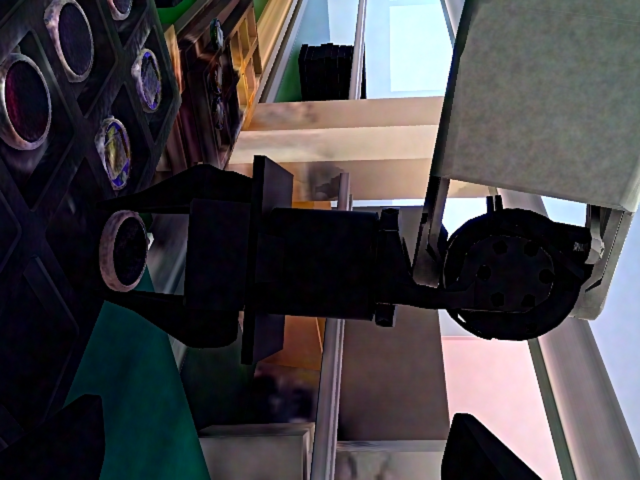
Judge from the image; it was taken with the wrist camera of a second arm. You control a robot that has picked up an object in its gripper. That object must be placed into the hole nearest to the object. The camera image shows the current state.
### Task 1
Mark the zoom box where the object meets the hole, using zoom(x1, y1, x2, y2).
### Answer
zoom(0, 40, 370, 410)
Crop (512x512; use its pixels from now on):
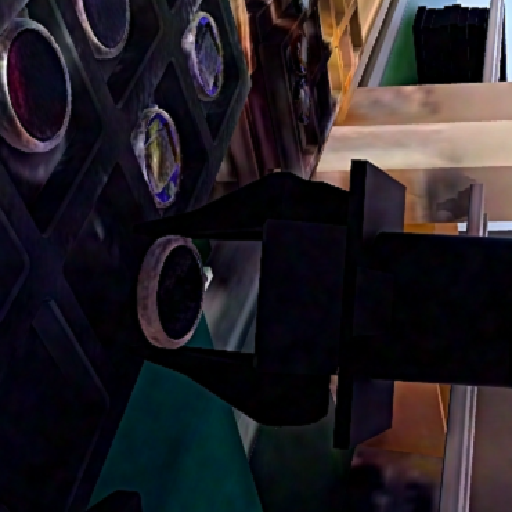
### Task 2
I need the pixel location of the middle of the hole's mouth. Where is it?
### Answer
(120, 267)
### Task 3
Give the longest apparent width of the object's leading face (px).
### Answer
110 px
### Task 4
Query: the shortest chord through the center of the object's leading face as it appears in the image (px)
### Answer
55 px
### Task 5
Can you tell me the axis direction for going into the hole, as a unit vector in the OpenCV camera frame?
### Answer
[-0.99, 0.02, 0.11]
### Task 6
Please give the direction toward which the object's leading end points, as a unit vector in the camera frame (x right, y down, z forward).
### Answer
[-0.98, -0.05, 0.19]
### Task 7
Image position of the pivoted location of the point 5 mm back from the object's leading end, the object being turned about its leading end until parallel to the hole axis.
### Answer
(174, 291)
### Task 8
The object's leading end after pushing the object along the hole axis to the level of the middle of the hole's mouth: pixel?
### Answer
(124, 291)
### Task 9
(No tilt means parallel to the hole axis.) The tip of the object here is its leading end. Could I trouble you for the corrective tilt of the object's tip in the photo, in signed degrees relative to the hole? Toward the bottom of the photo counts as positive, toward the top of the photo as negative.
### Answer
+4.0°
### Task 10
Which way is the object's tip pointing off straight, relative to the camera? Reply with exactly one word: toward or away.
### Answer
away
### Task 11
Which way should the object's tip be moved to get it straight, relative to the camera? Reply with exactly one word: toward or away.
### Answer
toward
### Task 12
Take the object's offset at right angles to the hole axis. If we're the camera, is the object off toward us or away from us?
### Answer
away from us
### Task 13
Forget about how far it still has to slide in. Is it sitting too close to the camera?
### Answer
No
